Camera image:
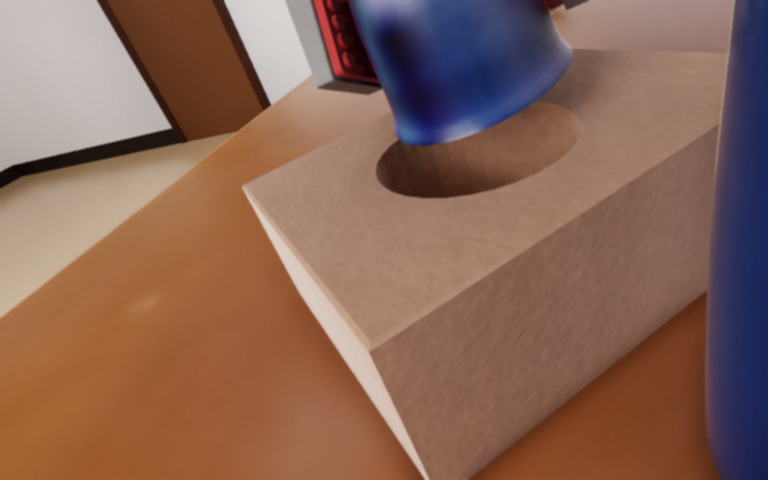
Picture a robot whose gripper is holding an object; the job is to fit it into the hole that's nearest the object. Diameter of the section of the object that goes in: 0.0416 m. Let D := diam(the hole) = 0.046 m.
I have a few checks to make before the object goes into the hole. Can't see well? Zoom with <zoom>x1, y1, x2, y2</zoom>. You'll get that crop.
<zoom>320, 0, 750, 430</zoom>
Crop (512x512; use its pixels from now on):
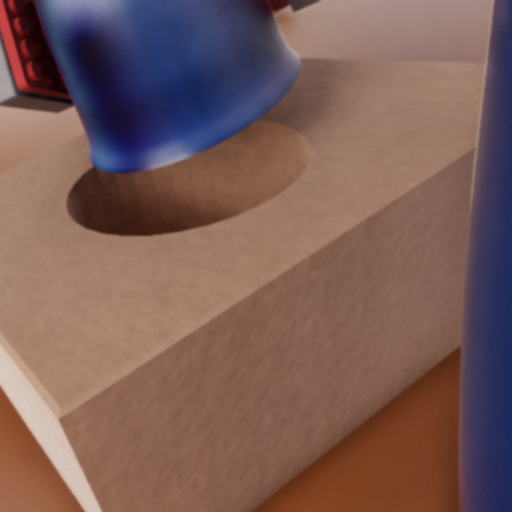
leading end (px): (185, 106)
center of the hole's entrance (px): (180, 170)
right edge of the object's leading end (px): (297, 53)
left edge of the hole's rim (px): (66, 198)
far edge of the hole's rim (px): (173, 130)
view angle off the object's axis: 69°
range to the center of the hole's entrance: 10.7 cm
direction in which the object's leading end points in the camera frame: [0.47, 0.70, 0.53]
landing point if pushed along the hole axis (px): (195, 153)
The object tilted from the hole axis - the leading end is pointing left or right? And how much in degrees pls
right, 11°
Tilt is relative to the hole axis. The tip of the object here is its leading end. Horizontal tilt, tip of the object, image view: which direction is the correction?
Left
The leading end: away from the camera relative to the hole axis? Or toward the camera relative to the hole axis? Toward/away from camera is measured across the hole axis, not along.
away
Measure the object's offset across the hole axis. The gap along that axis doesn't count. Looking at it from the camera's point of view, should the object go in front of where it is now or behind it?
front
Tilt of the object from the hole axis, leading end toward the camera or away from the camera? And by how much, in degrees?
away, 4°
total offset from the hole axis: 7 mm
